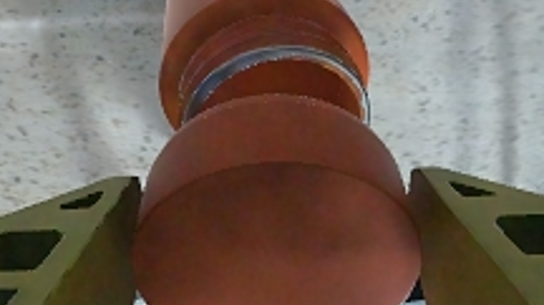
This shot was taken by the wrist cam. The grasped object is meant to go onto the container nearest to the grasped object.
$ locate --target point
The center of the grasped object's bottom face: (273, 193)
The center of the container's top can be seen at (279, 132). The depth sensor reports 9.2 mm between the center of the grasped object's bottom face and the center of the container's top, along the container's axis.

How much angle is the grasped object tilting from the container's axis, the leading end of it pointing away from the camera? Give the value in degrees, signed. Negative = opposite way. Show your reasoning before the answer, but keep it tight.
If it were straight, the grasped object would be seen about 48° from end-on
It's seen about 46° from end-on
Its back end leans 48 - 46 = 2° towards the camera, so its leading end points away from the camera
Final answer: 2

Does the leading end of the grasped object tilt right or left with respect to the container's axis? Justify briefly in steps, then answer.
Leading end at (273, 193)
10 mm back along its center line: (275, 233)
If it were straight, that would be at (282, 234)
The difference has a component of 6.4 px left
At about 5.34 px/mm, that's 6.4 / 5.34 = 1.2 mm
Its back end leans asin(1.2 / 10) = 7° that way, so its leading end points right
Final answer: Right

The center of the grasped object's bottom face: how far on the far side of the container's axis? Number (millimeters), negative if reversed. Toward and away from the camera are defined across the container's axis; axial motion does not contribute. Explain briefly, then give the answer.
Leading end at (273, 193), container at (279, 132)
Gap along the axis ≈ 9.2 mm
Pushed straight on, it lands at (267, 162)
Its miss has a component of 26.9 px away from the camera
Scale that way ≈ 3.45 px/mm
Offset = 26.9 / 3.45 = 7.8 mm
Final answer: 7.8

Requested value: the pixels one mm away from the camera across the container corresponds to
3.6

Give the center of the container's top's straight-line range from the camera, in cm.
10.5 cm

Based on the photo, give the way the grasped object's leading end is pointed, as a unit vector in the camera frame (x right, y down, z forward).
[-0.02, -0.47, 0.88]

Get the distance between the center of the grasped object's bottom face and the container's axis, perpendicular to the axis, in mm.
8.8 mm
